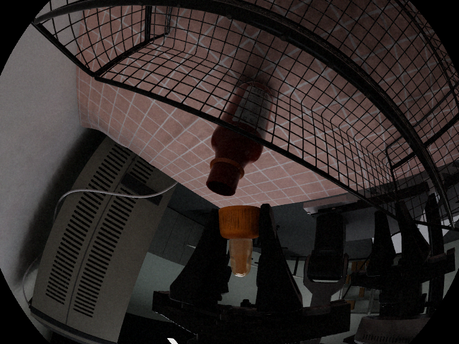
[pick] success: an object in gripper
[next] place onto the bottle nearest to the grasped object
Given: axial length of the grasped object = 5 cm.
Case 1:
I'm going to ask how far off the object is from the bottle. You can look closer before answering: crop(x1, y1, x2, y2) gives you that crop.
crop(170, 180, 310, 320)
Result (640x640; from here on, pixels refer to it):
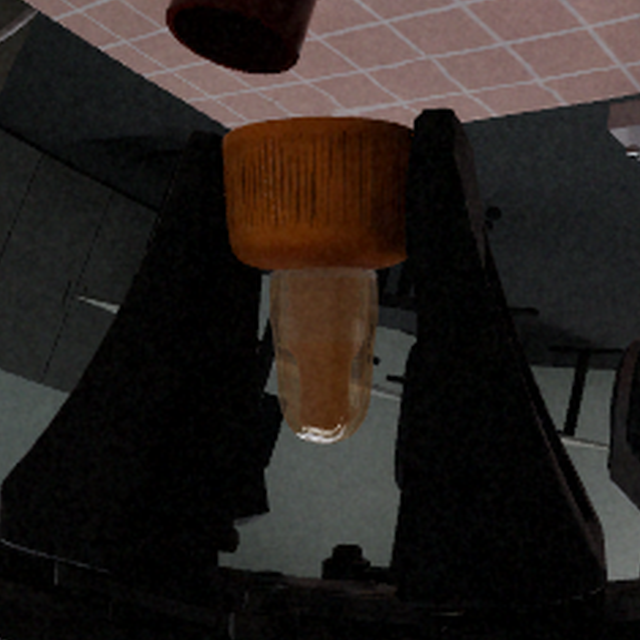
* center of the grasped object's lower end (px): (321, 139)
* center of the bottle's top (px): (230, 40)
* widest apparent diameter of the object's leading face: 197 px
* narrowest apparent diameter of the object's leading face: 44 px
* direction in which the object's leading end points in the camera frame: [0.01, -0.90, 0.43]
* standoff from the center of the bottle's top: 13 mm
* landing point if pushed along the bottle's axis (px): (339, 73)
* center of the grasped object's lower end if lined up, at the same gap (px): (207, 105)
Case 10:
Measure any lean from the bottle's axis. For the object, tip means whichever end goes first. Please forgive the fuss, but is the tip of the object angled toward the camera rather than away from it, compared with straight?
Yes
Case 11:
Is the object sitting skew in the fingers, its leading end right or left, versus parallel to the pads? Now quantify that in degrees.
0 degrees
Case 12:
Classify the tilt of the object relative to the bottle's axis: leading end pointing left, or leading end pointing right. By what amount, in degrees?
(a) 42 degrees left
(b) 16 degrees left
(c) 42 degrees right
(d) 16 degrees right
b
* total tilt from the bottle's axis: 17 degrees
